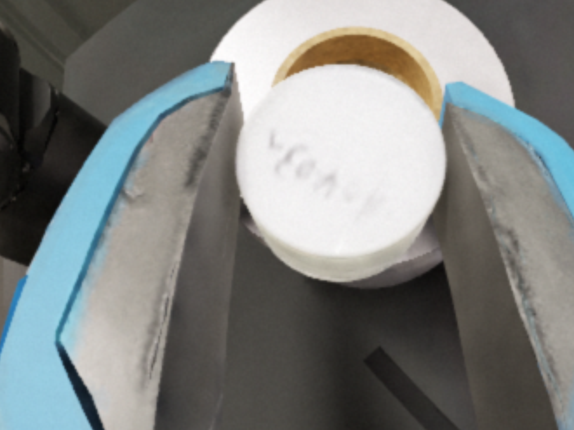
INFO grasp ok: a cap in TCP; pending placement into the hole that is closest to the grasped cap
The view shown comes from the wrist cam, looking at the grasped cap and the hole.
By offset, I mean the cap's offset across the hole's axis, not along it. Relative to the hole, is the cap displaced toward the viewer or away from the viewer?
Toward the viewer

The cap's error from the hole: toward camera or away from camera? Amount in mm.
Toward camera, 27 mm.

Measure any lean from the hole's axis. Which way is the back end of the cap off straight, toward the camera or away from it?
Away from the camera, by 6°.

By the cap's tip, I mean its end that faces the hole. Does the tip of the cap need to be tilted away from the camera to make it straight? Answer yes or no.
yes

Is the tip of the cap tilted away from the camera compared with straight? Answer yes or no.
no

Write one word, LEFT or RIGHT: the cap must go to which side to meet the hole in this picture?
RIGHT

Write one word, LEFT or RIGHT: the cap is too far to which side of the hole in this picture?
LEFT
